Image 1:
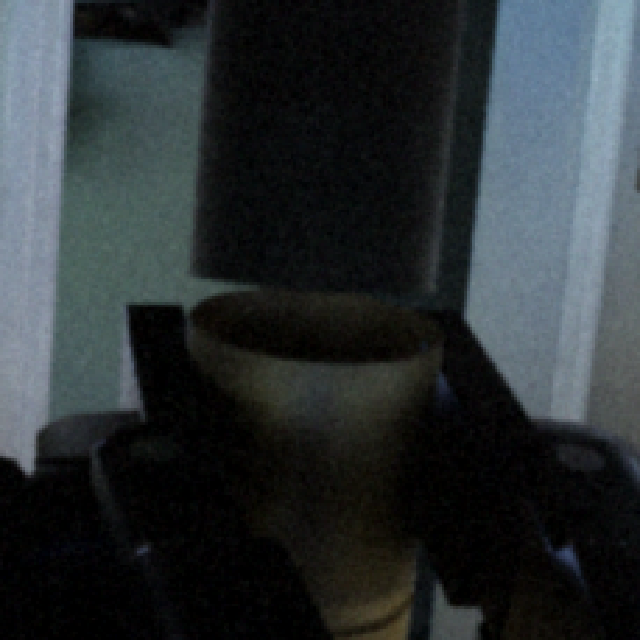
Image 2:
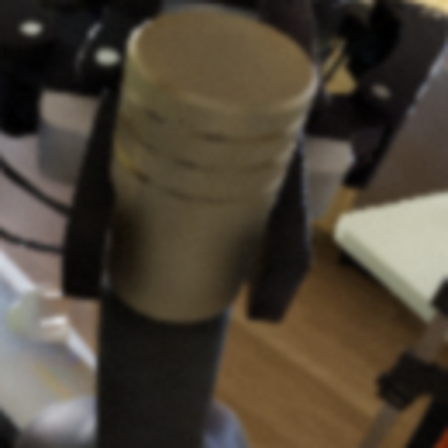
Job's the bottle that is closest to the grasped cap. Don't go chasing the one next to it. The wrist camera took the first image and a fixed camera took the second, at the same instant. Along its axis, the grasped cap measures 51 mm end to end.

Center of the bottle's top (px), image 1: (309, 281)
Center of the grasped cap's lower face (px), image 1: (314, 321)
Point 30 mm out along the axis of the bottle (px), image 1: (287, 526)
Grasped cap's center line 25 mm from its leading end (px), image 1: (295, 512)
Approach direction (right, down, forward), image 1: [0.07, -0.99, -0.15]
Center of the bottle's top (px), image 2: (168, 284)
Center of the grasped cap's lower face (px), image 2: (174, 265)
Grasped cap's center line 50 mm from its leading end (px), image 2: (224, 58)
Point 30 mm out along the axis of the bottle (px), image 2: (187, 159)
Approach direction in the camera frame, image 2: [-0.26, 0.70, 0.66]
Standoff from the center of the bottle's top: 4.7 mm
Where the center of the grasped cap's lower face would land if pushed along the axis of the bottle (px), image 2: (172, 283)
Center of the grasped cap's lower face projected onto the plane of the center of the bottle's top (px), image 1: (317, 282)
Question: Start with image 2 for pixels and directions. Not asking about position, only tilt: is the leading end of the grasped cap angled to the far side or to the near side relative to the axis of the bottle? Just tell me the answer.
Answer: Far side
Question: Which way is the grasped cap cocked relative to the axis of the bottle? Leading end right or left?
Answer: Left
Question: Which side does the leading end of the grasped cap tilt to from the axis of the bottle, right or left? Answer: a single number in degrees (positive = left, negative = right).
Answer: 2
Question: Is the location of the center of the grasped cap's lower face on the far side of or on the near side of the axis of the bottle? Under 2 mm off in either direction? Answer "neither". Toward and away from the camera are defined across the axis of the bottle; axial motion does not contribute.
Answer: neither
